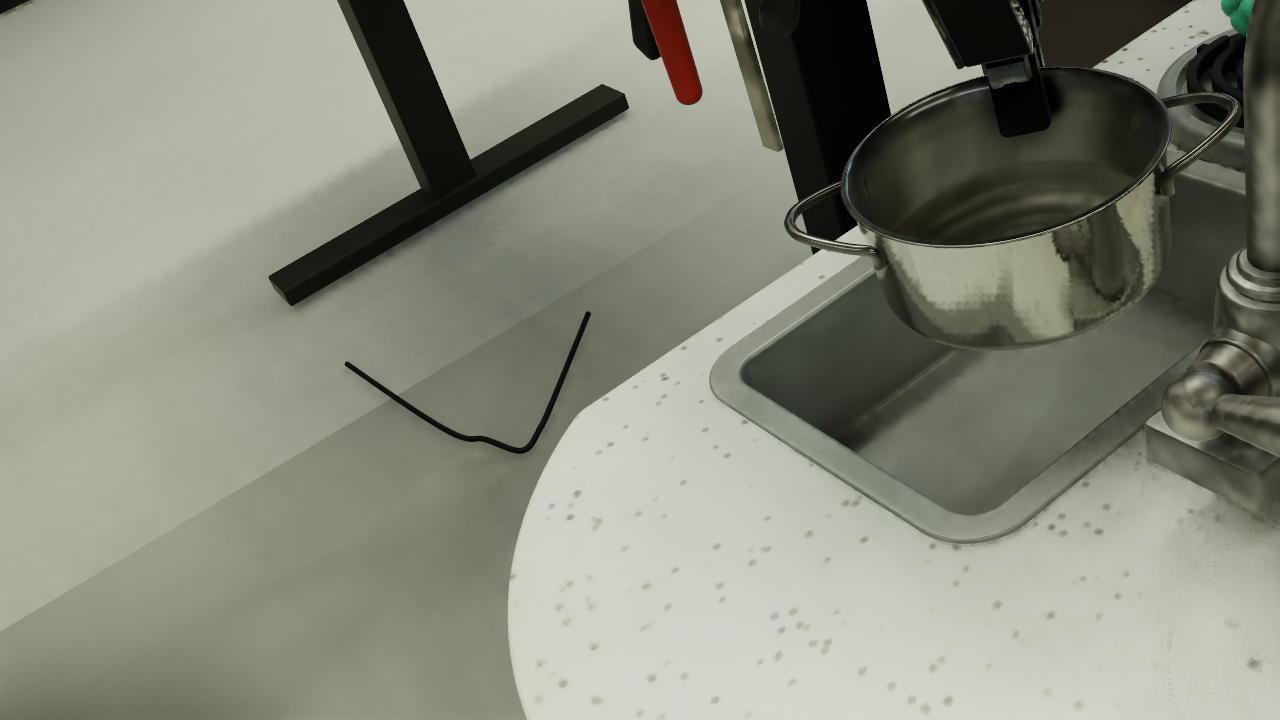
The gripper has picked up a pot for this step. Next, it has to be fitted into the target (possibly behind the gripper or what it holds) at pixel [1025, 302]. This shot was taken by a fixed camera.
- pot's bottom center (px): (1025, 272)
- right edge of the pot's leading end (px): (1154, 247)
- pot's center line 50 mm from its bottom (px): (1005, 173)
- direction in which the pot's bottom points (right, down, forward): [0.31, 0.76, 0.57]
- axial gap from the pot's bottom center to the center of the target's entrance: 31.7 mm
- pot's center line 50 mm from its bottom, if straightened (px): (1008, 173)
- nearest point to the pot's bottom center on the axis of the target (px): (1015, 245)
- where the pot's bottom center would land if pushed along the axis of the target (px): (1035, 331)
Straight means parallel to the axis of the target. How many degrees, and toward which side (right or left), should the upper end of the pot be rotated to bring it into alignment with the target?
2° to the right
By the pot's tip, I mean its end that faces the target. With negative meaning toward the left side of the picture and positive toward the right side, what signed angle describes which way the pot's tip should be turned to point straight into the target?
-2°
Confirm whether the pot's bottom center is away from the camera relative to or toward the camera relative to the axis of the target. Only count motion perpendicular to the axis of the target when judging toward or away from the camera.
toward
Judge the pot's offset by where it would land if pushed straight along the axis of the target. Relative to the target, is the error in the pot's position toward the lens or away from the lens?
Toward the lens
